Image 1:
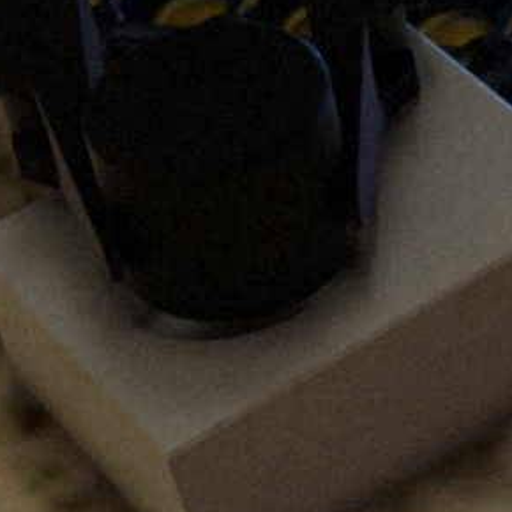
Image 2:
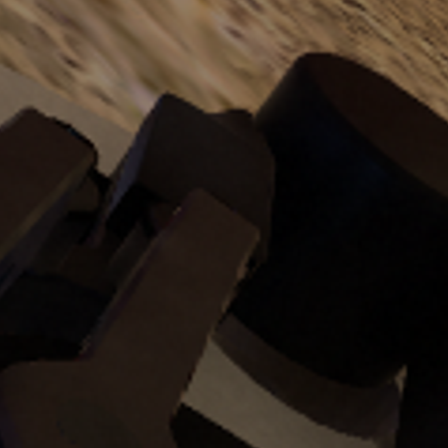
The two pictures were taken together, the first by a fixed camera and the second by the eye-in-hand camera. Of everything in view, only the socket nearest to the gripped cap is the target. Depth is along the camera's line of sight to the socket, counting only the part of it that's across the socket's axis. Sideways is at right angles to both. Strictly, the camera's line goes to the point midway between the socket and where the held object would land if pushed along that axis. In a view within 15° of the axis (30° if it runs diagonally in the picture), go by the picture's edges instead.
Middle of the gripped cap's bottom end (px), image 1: [239, 239]
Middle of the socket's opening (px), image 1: [233, 245]
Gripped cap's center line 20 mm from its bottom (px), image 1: [210, 117]
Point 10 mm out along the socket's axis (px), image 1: [214, 186]
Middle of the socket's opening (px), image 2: [284, 320]
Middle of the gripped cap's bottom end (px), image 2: [290, 293]
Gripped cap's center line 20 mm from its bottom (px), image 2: [393, 161]
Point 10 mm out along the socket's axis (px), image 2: [339, 259]
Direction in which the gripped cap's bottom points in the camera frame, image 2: [-0.56, 0.74, 0.37]
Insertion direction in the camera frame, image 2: [-0.61, 0.70, 0.36]
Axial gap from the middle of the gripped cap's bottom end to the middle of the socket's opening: 2.3 mm
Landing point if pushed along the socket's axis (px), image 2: [277, 306]
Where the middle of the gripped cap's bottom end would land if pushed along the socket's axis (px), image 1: [244, 253]

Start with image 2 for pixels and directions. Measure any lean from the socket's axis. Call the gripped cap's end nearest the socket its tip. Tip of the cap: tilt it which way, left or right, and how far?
3.6° to the left

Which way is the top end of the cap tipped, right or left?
It's tipped left.

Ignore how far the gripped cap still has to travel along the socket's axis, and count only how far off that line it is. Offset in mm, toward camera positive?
-1.8 mm

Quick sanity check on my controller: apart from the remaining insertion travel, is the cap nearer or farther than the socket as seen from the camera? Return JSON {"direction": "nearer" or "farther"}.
{"direction": "farther"}

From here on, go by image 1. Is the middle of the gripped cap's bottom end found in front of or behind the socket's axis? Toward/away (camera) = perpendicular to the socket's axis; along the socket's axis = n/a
In front
